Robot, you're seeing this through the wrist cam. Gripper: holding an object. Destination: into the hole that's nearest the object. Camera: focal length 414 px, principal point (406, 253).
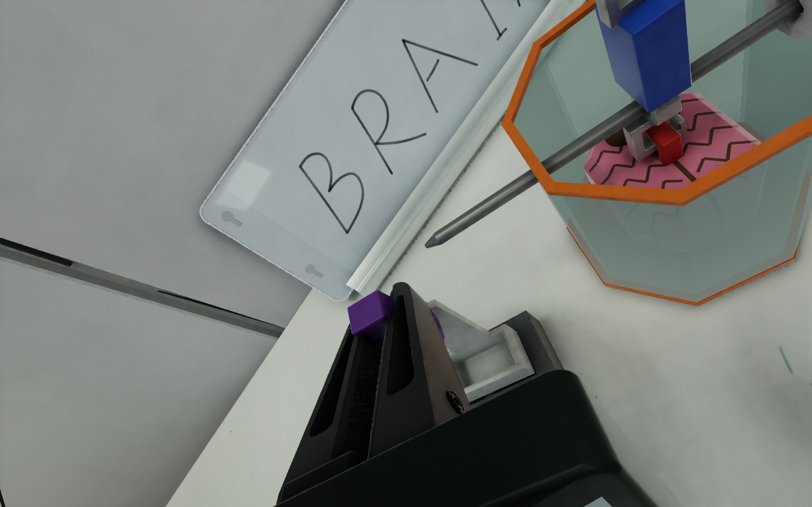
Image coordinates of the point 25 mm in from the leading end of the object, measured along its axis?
(471, 357)
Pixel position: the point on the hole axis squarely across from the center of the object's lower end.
(489, 366)
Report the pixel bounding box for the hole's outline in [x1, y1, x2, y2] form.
[451, 327, 536, 406]
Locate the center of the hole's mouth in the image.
(491, 367)
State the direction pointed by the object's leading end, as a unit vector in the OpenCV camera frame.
[0.55, 0.37, 0.75]
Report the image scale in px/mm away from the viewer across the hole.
1.8
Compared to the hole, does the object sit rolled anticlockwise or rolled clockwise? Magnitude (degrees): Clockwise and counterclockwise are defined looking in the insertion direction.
1° clockwise
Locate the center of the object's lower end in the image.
(492, 366)
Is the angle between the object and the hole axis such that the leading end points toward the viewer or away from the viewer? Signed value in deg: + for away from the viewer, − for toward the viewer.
1
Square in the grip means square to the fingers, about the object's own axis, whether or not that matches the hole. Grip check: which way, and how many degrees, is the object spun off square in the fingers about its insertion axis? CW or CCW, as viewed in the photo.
CW 2°
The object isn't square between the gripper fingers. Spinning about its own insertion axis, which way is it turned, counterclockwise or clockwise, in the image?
clockwise
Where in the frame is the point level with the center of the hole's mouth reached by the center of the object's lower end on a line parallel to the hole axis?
(494, 367)
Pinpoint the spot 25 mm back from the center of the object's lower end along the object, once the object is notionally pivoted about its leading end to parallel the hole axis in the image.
(471, 357)
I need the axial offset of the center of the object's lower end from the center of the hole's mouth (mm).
3
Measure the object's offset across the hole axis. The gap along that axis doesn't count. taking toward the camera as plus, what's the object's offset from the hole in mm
+2 mm
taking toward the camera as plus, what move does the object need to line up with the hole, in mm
-2 mm
